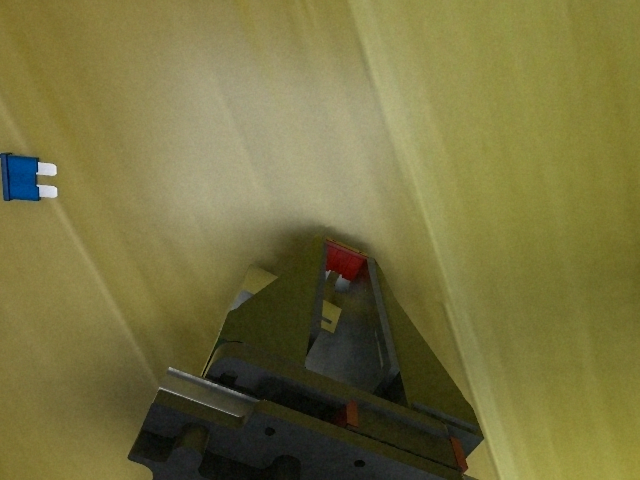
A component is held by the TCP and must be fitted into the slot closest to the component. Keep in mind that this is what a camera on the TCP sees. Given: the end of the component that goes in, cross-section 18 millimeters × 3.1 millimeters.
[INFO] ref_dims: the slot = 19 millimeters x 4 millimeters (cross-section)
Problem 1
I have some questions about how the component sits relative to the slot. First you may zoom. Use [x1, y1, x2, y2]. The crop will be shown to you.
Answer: [260, 230, 380, 350]
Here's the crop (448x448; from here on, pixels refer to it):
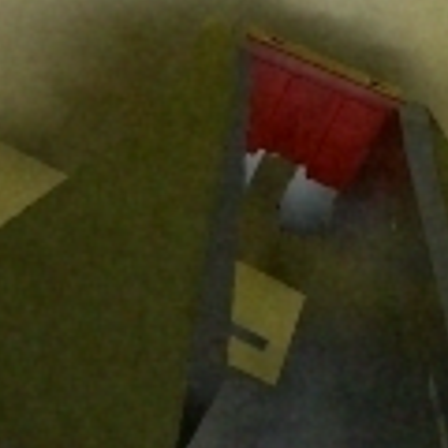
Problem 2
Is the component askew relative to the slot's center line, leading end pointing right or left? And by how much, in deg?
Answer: 5° right
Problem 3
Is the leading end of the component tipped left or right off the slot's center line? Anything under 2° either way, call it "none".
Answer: Right
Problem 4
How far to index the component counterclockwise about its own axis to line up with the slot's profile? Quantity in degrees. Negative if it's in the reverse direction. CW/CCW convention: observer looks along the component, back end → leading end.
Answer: 2
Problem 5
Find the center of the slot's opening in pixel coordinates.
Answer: (198, 311)
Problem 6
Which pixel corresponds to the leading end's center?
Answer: (253, 217)
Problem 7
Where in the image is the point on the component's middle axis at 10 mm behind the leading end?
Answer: (290, 139)
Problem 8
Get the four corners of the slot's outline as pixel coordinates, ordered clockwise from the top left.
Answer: (123, 267), (269, 340), (272, 356), (123, 282)
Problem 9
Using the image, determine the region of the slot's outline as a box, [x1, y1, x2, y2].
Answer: [123, 267, 272, 356]
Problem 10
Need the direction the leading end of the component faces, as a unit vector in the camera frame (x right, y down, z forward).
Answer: [-0.41, 0.89, 0.22]
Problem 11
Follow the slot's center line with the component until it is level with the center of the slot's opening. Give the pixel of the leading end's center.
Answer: (199, 306)
